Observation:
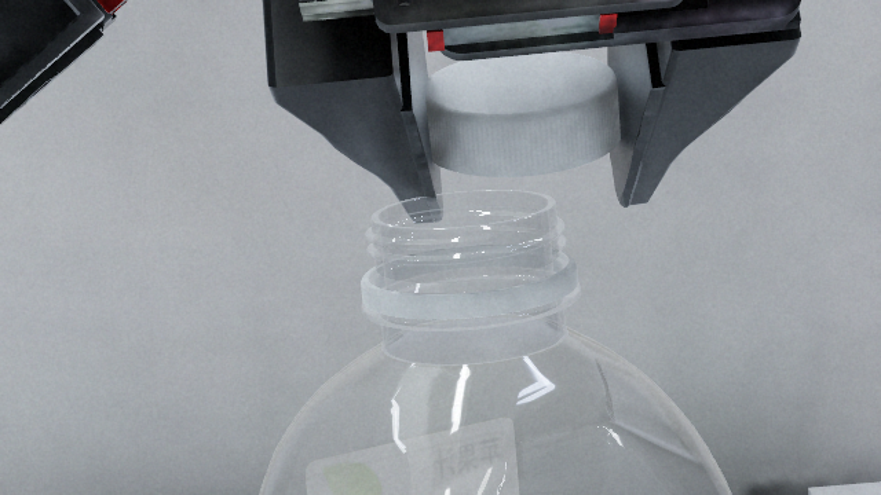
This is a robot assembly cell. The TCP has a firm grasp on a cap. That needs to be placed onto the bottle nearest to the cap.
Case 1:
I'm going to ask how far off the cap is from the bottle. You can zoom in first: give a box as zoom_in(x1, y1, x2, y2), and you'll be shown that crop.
zoom_in(240, 0, 720, 480)
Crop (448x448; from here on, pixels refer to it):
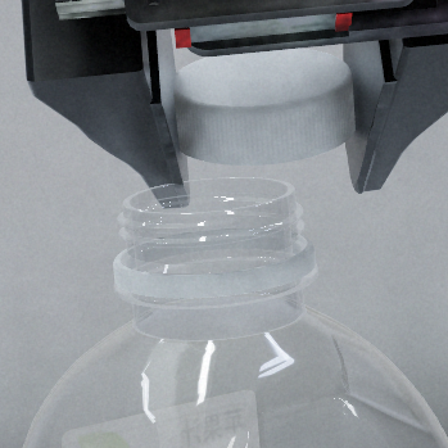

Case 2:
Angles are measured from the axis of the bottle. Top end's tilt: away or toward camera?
toward

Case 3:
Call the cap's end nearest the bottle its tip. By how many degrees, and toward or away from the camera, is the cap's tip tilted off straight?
11 degrees, away from the camera.

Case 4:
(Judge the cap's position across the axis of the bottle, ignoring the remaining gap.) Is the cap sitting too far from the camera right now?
Yes

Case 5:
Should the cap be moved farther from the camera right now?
No

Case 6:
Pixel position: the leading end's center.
(263, 131)

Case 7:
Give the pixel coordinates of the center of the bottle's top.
(208, 194)

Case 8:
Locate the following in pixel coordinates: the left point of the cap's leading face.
(171, 138)

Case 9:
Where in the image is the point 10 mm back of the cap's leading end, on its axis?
(260, 86)

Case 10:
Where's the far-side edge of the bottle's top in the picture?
(208, 177)

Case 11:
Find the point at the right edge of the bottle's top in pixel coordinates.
(296, 187)

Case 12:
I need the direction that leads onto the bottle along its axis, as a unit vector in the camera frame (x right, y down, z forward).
[0.09, 0.97, 0.22]

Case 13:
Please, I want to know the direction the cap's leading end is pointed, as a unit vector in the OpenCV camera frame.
[0.09, 0.91, 0.40]

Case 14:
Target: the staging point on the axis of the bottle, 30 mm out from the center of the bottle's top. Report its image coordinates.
(195, 46)

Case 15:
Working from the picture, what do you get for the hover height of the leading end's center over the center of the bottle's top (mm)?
8.0 mm

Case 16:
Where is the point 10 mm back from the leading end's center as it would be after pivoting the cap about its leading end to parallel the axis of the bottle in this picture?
(259, 84)

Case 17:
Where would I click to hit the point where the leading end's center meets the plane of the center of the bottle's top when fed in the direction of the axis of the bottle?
(266, 168)
